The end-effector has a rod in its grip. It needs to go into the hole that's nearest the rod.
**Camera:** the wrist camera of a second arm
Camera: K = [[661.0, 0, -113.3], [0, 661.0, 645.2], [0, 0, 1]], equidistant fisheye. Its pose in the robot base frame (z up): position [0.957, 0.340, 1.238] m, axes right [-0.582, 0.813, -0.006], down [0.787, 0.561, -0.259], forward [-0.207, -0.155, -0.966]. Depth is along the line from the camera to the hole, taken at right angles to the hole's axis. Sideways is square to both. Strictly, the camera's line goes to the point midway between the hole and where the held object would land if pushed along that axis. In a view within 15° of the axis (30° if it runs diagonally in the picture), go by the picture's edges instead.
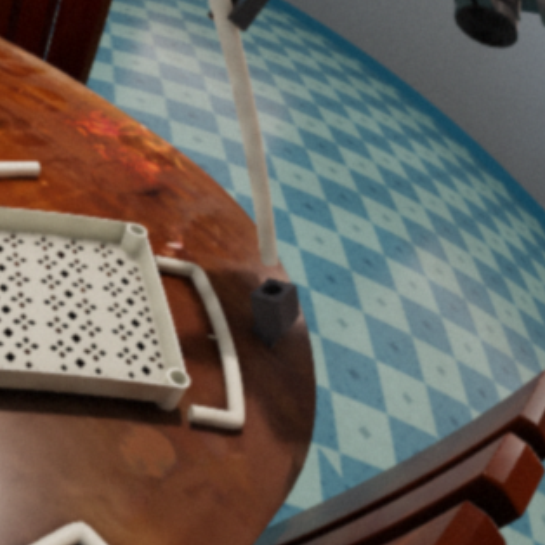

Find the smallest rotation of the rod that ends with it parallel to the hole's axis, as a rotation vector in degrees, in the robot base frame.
[5, -2, -2]
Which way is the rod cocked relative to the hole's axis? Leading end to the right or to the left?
Left
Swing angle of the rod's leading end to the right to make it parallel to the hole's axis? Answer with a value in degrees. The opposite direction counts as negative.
+3.5
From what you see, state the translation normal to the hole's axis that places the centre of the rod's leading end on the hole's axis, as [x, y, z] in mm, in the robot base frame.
[-1.9, -2.2, -1.5]
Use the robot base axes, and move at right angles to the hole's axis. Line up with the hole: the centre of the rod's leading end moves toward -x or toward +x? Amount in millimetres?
Hard to tell from this view: probably between 13.0 mm -x and 0.0 mm. A closer look or another angle would help.
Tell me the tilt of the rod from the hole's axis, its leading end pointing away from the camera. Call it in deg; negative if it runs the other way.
+4.2
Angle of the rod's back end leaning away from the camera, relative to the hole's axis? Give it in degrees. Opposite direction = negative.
-4.2
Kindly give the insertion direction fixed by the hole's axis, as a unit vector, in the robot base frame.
[0.00, 0.56, -0.83]
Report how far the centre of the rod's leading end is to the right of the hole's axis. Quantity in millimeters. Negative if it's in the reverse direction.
+1.9
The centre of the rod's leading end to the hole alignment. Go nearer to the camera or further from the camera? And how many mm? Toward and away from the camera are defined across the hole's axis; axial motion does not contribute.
Hard to tell from this view: somewhere between 3.0 mm nearer and 11.0 mm further. A closer look or another angle would help.
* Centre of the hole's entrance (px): (272,289)
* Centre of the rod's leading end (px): (269,261)
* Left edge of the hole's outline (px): (262,290)
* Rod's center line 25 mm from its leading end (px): (266,237)
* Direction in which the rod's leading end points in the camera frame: [0.44, 0.46, 0.77]
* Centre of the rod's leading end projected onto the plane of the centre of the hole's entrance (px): (274,291)
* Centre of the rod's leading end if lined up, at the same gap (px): (267,260)
